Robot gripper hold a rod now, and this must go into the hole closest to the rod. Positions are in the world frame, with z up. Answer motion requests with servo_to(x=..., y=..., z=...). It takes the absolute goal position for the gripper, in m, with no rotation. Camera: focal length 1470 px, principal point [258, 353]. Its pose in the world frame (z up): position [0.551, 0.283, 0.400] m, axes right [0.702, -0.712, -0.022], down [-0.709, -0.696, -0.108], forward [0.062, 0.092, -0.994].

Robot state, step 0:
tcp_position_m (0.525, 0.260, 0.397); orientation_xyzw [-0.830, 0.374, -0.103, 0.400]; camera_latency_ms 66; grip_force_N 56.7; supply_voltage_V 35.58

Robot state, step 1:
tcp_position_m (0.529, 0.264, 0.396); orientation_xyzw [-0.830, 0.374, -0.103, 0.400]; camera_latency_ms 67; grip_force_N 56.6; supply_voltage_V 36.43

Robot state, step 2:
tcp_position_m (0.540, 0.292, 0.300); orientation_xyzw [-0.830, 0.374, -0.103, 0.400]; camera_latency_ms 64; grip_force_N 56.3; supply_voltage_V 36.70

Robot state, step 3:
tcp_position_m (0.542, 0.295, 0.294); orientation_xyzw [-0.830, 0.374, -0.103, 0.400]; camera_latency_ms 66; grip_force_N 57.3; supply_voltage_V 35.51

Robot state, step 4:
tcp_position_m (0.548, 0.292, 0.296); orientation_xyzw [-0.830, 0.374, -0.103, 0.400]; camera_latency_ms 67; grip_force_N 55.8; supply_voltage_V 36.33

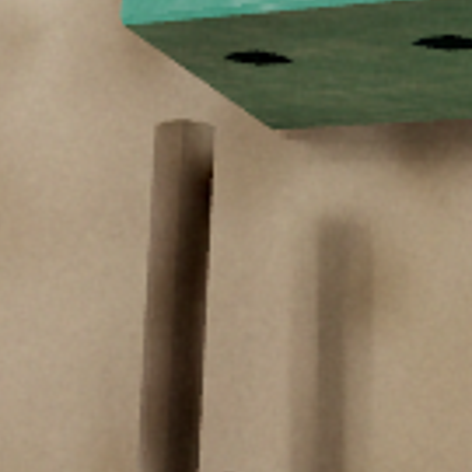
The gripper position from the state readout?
(0.548, 0.292, 0.296)

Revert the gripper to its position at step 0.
servo_to(x=0.525, y=0.260, z=0.397)

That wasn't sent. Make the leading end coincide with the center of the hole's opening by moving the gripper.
servo_to(x=0.555, y=0.292, z=0.296)
